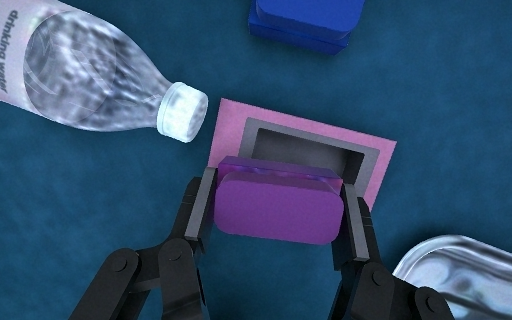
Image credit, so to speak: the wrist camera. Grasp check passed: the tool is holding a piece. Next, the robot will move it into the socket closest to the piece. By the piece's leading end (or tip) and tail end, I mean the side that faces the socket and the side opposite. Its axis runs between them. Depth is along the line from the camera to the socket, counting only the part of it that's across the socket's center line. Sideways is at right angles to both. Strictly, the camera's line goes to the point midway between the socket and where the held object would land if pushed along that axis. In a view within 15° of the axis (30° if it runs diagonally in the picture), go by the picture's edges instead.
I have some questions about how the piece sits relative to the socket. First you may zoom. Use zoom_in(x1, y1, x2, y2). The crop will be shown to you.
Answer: zoom_in(140, 10, 450, 320)
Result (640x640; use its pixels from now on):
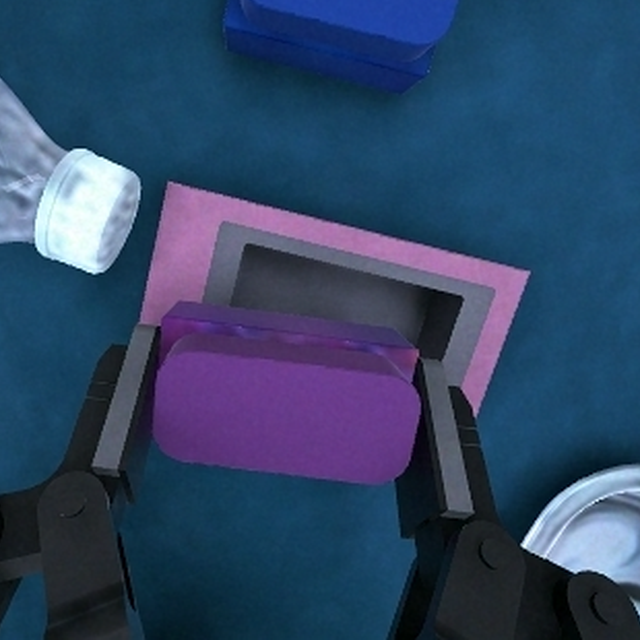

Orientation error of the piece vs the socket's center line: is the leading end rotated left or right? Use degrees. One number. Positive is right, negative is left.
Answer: 1

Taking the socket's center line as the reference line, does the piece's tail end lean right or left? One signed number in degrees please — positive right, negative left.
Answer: -1

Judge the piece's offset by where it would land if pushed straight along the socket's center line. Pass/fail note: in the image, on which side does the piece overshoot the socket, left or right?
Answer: Left

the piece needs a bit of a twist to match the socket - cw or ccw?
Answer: cw

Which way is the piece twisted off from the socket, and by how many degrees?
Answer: Counterclockwise, 6°
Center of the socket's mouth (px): (338, 327)
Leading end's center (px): (278, 365)
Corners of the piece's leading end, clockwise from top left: (177, 298), (395, 327), (374, 428), (166, 401)
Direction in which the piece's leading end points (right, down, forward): [0.02, -0.21, 0.98]
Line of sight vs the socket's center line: 18°
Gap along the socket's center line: 1.04 cm
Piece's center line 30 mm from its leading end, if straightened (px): (287, 408)
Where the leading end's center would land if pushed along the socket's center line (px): (275, 354)
